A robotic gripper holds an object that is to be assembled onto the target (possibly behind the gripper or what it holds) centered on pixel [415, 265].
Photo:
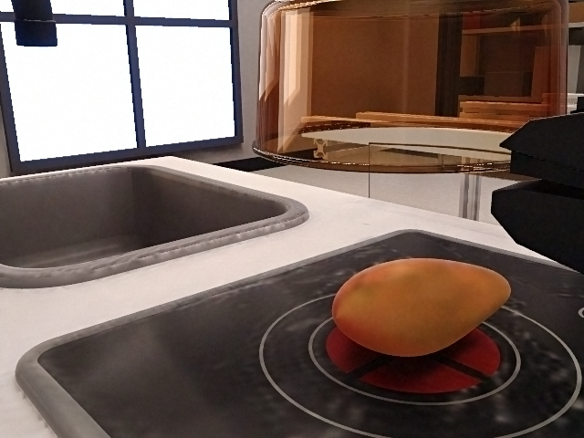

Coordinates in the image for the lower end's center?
(403, 144)
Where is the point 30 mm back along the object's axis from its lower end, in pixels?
(406, 32)
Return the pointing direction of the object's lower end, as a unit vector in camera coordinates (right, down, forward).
[0.03, 0.96, 0.27]
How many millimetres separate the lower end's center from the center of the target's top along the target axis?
33.7 mm
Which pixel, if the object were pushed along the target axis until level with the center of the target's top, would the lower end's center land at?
(399, 257)
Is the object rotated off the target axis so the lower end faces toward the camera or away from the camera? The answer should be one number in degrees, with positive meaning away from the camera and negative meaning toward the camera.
1
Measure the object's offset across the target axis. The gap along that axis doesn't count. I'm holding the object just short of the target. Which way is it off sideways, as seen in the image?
Left.
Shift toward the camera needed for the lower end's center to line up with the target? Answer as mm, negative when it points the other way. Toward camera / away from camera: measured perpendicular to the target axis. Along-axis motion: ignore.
6.0
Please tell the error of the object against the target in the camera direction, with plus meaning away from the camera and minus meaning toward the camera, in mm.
+6.0 mm
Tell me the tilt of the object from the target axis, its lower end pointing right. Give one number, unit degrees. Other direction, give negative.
0
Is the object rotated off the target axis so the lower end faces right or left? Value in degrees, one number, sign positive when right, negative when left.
0
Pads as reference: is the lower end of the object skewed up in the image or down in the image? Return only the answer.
down
